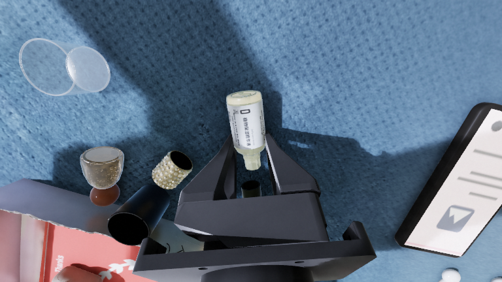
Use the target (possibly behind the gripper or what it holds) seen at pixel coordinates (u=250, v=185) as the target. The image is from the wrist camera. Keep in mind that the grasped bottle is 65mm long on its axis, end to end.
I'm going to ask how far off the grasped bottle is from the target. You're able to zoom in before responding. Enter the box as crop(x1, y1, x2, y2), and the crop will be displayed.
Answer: crop(210, 100, 320, 210)
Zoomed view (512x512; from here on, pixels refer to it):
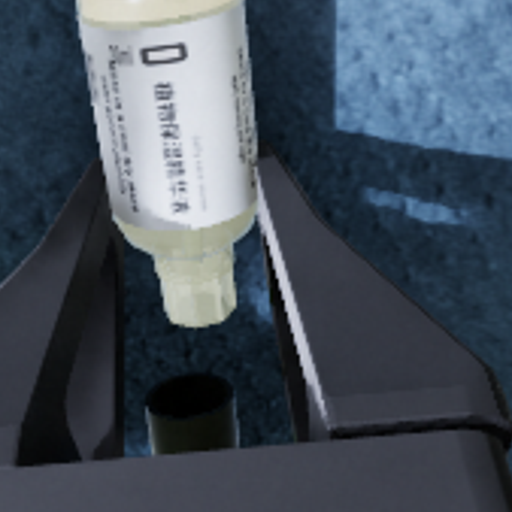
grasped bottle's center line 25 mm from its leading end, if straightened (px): (184, 185)
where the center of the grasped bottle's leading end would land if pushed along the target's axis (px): (212, 396)
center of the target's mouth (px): (188, 395)
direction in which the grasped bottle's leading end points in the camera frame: [0.12, 0.90, 0.42]
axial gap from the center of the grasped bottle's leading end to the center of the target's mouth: 0.0198 m
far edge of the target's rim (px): (186, 376)
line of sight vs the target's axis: 59 deg
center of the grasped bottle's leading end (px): (200, 307)
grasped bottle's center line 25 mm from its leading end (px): (184, 191)
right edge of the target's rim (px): (227, 390)
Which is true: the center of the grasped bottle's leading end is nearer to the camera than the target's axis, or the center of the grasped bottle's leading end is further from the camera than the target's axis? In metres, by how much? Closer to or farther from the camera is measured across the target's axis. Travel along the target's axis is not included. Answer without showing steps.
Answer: 0.0016 m nearer
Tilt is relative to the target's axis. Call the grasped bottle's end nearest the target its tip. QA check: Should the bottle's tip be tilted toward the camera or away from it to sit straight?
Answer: The tip should be tilted 7° toward the camera.
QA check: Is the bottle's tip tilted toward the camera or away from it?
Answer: The tip is tilted 7° away from the camera.
